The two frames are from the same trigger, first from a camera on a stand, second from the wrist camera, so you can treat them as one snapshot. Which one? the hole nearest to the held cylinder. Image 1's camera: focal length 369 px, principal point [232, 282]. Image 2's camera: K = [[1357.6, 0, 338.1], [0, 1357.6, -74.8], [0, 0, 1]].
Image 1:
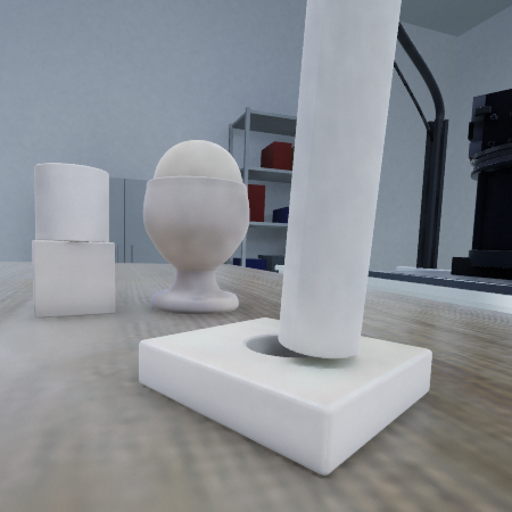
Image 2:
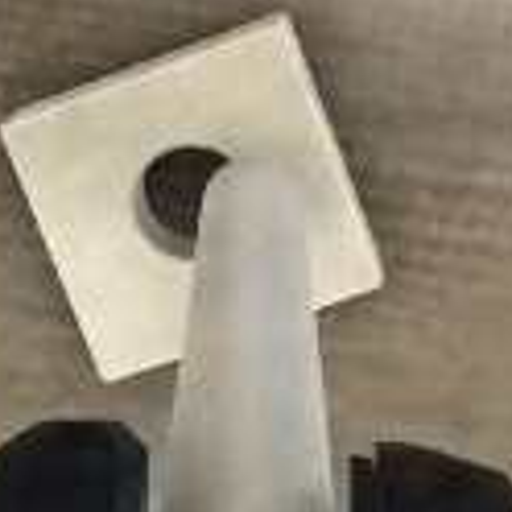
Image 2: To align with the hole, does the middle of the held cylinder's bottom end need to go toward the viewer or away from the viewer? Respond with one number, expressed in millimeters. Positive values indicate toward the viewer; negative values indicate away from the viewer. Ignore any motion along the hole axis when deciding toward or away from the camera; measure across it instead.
-3
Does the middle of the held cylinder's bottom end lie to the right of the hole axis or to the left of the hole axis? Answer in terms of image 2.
Right
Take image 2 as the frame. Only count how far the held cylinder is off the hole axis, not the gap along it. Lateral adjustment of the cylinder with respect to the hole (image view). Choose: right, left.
Left
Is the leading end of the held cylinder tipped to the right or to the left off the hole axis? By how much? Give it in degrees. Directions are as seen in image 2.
Left, 4°
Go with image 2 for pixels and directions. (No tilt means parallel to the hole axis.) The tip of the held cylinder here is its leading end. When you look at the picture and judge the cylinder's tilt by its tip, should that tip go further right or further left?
The tip should go further right.
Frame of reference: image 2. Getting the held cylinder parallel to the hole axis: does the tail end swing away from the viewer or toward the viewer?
Away
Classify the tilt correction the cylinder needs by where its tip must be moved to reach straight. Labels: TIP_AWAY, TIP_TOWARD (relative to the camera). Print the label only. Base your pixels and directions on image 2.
TIP_TOWARD
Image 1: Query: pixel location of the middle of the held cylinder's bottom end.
[317, 344]
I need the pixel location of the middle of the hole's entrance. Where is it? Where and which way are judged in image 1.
[286, 344]
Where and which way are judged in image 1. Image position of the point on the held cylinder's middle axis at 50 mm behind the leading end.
[351, 57]
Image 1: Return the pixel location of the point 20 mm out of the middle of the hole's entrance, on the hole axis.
[290, 249]
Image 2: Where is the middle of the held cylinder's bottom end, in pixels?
[253, 205]
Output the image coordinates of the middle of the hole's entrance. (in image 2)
[191, 203]
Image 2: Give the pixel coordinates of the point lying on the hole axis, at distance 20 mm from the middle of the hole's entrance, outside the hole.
[173, 250]
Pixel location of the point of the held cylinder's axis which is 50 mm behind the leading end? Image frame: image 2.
[256, 340]
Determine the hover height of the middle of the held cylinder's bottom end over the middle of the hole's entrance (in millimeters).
2 mm
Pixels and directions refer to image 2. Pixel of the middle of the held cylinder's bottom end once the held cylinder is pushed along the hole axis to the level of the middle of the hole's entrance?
[254, 200]
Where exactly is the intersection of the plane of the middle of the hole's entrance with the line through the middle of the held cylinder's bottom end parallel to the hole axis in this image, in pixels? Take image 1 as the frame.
[316, 356]
